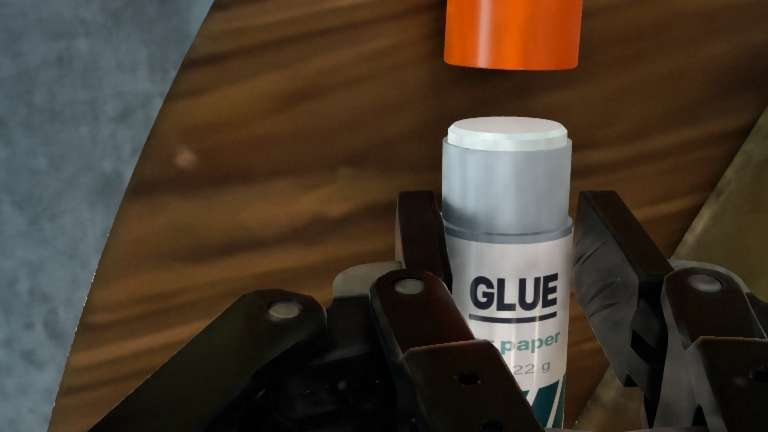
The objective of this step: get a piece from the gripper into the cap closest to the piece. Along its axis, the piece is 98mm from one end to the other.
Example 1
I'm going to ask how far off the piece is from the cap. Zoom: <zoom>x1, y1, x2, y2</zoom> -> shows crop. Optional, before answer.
<zoom>300, 0, 720, 420</zoom>
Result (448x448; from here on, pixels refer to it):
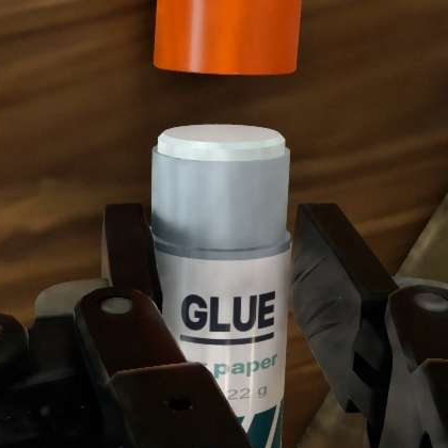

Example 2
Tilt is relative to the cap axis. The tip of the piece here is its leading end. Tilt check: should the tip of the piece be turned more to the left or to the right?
right

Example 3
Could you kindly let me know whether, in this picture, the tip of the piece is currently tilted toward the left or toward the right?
The tip is tilted toward the left.

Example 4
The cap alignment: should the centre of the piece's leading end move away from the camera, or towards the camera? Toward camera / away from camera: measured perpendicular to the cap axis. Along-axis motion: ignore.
away

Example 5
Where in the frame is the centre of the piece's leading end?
[221, 131]

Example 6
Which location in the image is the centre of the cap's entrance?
[224, 68]

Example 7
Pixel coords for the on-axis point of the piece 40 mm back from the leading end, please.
[215, 342]

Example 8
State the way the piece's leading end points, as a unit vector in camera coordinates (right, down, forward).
[-0.01, -0.97, -0.26]

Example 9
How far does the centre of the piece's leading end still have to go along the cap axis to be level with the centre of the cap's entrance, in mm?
9.8 mm

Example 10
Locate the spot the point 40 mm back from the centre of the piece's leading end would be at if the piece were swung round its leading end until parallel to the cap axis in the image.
[207, 342]

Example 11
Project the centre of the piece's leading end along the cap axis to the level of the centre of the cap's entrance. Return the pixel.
[224, 76]

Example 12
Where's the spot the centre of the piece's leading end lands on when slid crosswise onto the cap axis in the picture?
[220, 118]
